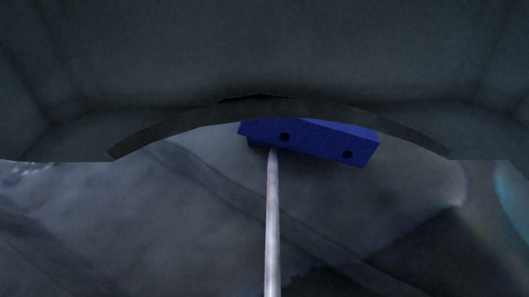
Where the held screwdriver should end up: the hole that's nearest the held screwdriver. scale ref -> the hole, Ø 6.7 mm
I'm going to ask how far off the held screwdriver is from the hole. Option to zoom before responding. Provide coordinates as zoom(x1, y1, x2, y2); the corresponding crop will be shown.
zoom(210, 120, 310, 220)
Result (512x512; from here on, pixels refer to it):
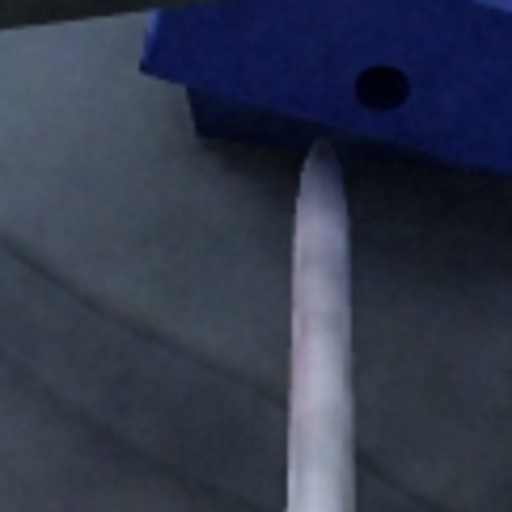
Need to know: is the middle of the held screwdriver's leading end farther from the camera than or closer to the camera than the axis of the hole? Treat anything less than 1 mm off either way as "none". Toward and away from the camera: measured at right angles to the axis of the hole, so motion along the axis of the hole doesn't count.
Farther
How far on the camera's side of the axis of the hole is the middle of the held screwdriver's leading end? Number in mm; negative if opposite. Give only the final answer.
-2
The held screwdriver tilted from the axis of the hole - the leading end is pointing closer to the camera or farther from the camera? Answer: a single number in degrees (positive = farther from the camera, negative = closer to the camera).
3.6
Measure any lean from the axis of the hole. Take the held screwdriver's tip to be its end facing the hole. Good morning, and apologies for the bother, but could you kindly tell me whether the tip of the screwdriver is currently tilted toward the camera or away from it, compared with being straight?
Away
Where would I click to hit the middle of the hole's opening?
(382, 88)
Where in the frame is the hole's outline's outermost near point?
(381, 65)
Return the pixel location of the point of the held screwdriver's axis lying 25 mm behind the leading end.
(322, 269)
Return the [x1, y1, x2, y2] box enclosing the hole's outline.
[354, 65, 410, 111]
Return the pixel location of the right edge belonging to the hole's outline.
(410, 87)
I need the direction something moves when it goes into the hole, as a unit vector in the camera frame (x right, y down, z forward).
[0.03, -0.59, 0.81]
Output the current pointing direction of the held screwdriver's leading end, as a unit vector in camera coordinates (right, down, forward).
[0.02, -0.54, 0.84]
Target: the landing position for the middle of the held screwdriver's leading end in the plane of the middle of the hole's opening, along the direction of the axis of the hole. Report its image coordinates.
(321, 105)
